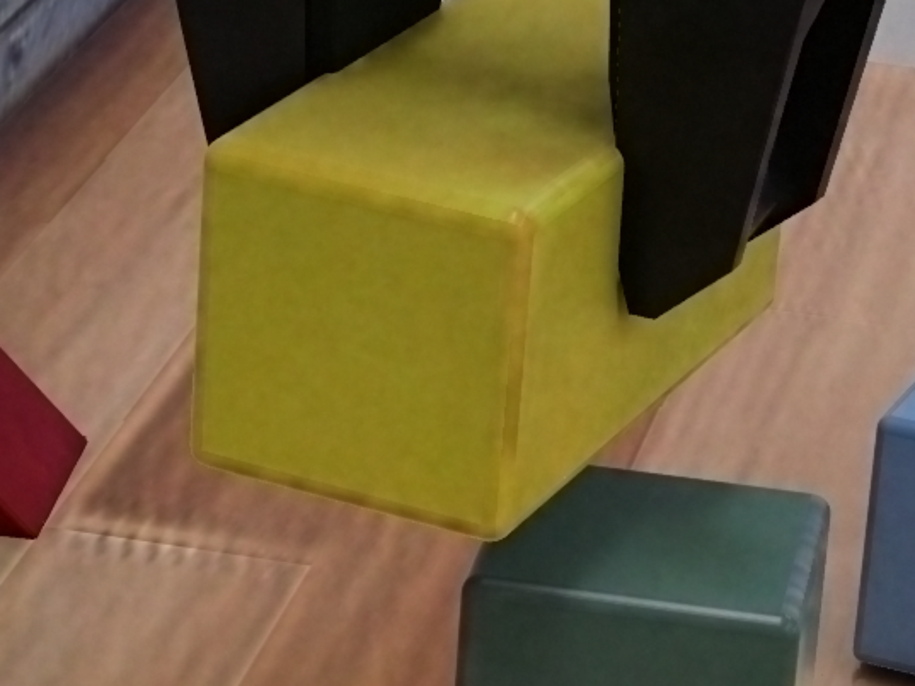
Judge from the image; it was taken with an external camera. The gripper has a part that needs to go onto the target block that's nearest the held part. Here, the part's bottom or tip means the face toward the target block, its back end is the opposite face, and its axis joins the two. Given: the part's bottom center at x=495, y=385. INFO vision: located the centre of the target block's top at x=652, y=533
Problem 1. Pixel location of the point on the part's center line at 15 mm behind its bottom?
x=508, y=224
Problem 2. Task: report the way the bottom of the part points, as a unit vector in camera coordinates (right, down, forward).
[-0.08, 0.90, 0.42]
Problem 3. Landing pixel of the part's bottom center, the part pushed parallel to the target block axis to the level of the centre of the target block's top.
x=487, y=497
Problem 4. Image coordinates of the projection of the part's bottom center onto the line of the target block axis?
x=661, y=420
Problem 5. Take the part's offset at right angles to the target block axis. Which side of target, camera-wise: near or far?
Far.
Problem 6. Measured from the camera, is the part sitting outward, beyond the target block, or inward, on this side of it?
Outward
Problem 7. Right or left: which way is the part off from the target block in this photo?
It's off to the left.
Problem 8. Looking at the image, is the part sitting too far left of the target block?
Yes
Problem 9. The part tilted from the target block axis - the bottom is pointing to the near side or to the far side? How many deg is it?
1° to the far side
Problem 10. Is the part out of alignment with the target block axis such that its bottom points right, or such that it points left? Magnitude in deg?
0°
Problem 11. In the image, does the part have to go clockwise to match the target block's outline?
No.
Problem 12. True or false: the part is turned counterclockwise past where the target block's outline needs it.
False
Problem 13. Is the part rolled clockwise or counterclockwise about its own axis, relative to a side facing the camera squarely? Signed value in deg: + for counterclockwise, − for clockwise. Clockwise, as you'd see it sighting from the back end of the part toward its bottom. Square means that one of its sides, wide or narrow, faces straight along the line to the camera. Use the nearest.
-23
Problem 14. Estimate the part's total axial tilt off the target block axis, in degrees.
1
